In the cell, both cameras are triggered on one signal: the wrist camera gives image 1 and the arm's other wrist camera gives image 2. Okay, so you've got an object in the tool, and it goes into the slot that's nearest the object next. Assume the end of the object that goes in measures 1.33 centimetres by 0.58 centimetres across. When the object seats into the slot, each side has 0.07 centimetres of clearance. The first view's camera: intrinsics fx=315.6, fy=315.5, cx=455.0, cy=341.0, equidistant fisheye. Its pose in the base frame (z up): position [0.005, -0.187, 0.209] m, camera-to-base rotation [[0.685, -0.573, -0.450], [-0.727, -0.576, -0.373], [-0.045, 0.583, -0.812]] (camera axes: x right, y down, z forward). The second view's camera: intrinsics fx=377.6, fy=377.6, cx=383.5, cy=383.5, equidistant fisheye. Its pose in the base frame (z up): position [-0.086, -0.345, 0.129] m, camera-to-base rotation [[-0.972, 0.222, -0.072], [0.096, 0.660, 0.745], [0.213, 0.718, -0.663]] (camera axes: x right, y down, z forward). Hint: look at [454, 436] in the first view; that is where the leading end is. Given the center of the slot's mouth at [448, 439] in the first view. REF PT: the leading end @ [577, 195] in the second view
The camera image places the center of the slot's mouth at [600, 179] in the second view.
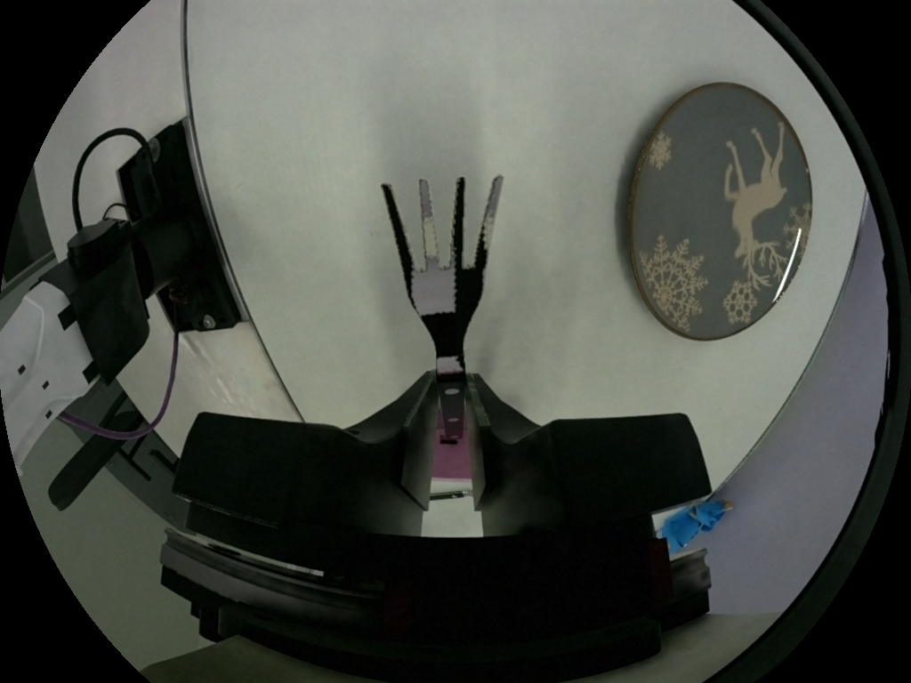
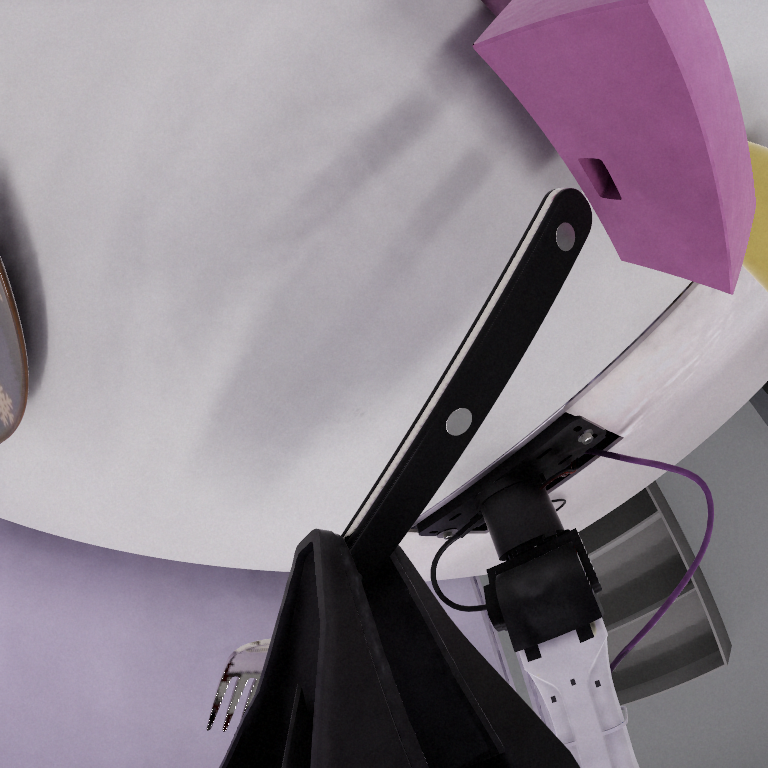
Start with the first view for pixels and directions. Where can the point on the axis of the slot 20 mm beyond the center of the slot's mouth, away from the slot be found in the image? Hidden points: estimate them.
[447, 434]
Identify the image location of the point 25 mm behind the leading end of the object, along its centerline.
[453, 429]
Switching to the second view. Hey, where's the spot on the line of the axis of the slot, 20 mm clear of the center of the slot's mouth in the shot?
[570, 240]
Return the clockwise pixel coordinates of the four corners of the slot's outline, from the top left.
[576, 157], [601, 158], [623, 200], [599, 197]
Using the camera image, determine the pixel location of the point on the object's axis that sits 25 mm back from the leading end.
[531, 281]
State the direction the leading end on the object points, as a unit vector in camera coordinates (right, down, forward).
[0.51, -0.85, -0.14]
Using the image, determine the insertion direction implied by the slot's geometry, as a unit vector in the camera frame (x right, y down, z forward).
[0.51, -0.85, -0.13]
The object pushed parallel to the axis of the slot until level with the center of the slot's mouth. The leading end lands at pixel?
[592, 165]
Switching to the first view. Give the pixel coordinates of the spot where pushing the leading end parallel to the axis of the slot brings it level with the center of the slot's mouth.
[454, 439]
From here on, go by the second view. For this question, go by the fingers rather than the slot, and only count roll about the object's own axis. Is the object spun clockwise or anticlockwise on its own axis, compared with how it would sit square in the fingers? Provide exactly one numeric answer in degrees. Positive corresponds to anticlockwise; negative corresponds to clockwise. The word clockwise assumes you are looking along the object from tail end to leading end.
+5.1
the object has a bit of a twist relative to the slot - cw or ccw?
ccw
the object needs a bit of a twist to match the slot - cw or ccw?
cw
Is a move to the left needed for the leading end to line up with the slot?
No
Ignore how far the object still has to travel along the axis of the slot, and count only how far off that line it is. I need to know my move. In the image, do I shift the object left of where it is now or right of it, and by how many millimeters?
Right of it, 3 mm
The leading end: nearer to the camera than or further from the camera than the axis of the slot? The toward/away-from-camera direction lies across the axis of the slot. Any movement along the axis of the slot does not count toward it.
Nearer
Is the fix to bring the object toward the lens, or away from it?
Away from the lens, 3 mm.
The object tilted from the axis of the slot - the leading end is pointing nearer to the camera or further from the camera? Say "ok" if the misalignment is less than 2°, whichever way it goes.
ok
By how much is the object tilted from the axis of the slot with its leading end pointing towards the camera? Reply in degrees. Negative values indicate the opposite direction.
+0.4
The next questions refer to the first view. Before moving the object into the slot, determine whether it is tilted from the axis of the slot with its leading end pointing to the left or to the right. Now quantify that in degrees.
0.3° right
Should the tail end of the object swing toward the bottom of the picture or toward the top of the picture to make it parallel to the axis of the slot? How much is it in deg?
0.3° down
